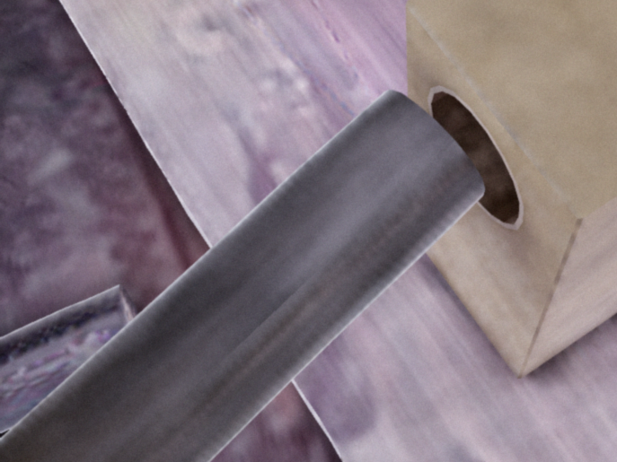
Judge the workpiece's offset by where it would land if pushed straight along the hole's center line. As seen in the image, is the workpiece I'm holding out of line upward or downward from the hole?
upward
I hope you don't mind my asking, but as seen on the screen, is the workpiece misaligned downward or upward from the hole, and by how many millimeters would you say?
Upward, 5.4 mm
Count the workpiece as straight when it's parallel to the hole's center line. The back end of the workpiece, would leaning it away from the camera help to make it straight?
No
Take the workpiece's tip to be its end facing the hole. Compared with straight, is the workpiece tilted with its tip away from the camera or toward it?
It's tilted with its tip toward the camera.
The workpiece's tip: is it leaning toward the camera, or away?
toward
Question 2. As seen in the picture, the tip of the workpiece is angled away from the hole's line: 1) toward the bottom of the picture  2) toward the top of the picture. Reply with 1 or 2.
2
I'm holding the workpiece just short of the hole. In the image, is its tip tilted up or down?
Up
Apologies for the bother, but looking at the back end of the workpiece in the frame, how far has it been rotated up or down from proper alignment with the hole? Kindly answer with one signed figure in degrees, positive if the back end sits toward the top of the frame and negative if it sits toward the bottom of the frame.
-13°
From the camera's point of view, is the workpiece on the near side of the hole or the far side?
The near side.
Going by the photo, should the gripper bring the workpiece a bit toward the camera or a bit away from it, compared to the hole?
A bit away from the camera, 2.1 mm.
